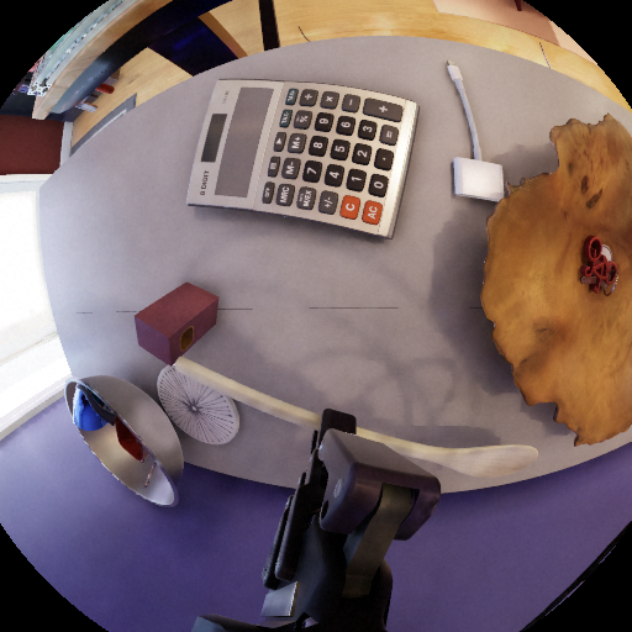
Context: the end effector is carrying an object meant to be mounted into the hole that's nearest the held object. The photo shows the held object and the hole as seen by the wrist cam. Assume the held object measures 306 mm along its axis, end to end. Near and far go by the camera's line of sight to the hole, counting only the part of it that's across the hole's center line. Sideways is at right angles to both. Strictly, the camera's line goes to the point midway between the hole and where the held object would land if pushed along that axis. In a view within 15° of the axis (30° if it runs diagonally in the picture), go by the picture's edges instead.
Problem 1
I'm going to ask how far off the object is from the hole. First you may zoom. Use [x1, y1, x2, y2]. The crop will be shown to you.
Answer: [100, 300, 230, 430]
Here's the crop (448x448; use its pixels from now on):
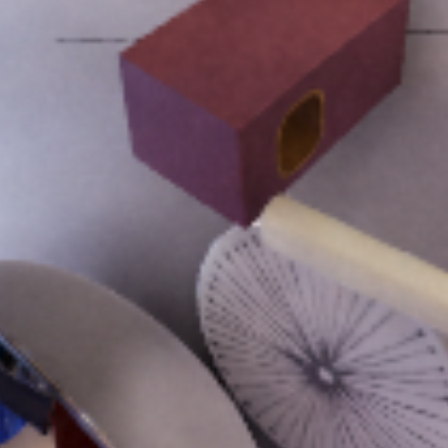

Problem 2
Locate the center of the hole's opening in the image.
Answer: [300, 133]

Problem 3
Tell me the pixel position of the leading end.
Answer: [270, 218]

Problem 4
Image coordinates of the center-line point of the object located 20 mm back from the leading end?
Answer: [356, 258]

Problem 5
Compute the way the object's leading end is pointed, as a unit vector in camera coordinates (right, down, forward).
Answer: [-0.94, -0.33, 0.01]

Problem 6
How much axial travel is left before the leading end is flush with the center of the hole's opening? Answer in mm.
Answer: 6.6 mm

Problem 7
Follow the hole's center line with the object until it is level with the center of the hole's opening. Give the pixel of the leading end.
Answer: [245, 203]

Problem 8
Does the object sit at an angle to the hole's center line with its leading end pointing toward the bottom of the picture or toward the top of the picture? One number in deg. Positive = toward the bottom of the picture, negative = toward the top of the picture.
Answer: 5

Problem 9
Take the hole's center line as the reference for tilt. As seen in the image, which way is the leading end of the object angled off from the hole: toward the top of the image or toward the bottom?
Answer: bottom

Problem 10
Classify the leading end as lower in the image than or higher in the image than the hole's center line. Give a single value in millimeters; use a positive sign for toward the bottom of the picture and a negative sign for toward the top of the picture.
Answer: 18.3

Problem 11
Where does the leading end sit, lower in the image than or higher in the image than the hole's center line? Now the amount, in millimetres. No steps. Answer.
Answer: 18.3 mm lower

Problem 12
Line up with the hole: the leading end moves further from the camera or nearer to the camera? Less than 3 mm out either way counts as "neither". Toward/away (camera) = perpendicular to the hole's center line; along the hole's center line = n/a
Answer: Further

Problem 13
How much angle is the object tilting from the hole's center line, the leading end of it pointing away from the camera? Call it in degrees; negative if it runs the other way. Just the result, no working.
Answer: -1
